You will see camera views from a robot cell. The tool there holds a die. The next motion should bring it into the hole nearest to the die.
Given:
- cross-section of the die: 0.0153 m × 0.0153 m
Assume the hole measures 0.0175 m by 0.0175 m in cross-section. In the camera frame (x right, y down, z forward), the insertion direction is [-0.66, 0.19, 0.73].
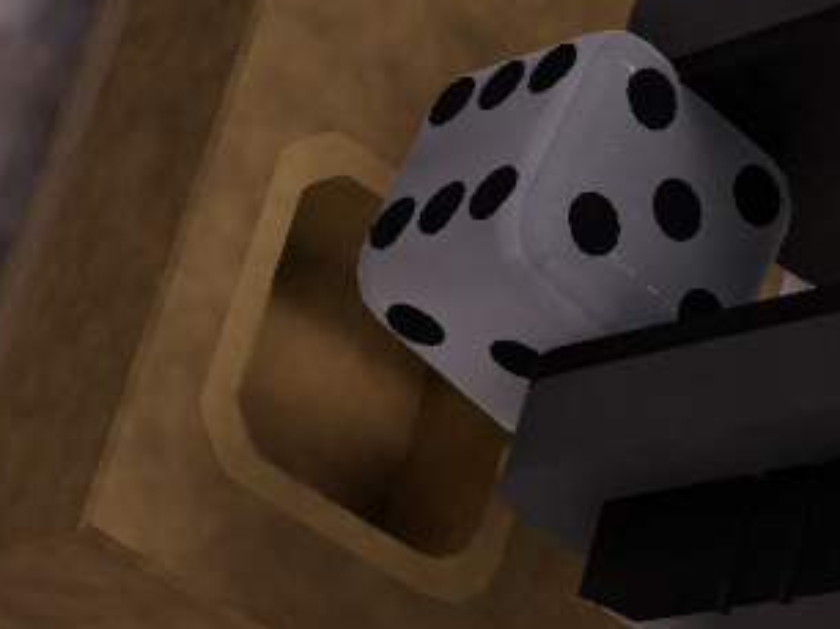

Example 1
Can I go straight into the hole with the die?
Not yet. Turn the die 8 deg counterclockwise, as seen from its rear end. Shift the die 3.8 mm down in the image and 4.0 mm farther from the camera. Then slide it straight in.

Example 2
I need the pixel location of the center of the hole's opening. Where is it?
(389, 368)

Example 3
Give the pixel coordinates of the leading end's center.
(479, 266)

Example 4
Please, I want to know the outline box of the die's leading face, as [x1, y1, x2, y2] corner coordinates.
[324, 69, 624, 462]

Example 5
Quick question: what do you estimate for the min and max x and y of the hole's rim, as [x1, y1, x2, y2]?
[222, 152, 544, 582]

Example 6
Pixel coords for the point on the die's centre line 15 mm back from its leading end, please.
(673, 210)

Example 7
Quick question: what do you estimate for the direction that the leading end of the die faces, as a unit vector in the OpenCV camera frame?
[-0.65, 0.17, 0.74]

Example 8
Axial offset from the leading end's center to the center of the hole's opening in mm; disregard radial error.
13.7 mm

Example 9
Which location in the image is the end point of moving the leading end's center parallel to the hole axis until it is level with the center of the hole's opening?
(314, 317)

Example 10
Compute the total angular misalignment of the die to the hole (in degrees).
2 deg
